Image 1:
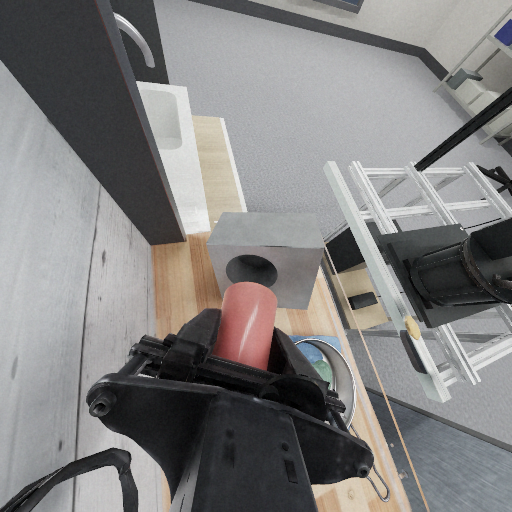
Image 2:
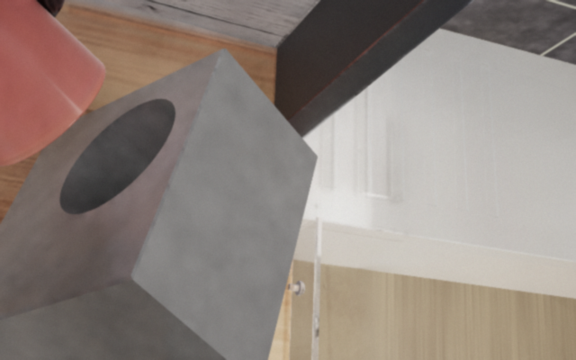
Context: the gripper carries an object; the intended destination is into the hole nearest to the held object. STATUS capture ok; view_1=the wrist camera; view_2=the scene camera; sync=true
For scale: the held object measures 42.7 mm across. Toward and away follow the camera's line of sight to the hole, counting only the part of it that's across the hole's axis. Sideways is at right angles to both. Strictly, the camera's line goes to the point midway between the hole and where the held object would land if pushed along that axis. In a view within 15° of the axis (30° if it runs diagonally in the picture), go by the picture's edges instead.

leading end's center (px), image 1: [250, 300]
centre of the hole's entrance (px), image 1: [251, 274]
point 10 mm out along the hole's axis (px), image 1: [249, 283]
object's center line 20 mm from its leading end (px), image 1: [246, 323]
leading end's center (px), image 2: [47, 112]
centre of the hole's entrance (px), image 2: [116, 154]
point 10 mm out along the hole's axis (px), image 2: [93, 132]
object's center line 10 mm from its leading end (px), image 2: [23, 87]
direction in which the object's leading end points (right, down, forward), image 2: [0.52, 0.66, 0.55]
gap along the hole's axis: 23 mm
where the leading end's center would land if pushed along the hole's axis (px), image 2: [102, 164]
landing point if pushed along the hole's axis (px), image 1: [254, 278]

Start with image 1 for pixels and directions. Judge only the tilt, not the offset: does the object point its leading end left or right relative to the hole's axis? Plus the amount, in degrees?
1° right

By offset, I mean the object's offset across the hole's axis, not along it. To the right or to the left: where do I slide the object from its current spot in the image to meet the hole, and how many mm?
To the left, 3 mm

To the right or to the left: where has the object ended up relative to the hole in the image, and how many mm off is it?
To the right, 3 mm

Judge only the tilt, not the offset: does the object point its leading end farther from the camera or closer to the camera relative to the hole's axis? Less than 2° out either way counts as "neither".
farther

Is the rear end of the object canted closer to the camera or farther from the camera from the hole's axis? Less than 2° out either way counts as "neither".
closer

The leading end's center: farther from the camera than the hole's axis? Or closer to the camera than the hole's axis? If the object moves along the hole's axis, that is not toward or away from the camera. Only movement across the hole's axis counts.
farther

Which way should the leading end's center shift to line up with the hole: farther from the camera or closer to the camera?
closer

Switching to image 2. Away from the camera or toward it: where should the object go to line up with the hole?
Toward it

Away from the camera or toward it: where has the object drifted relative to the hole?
Away from it
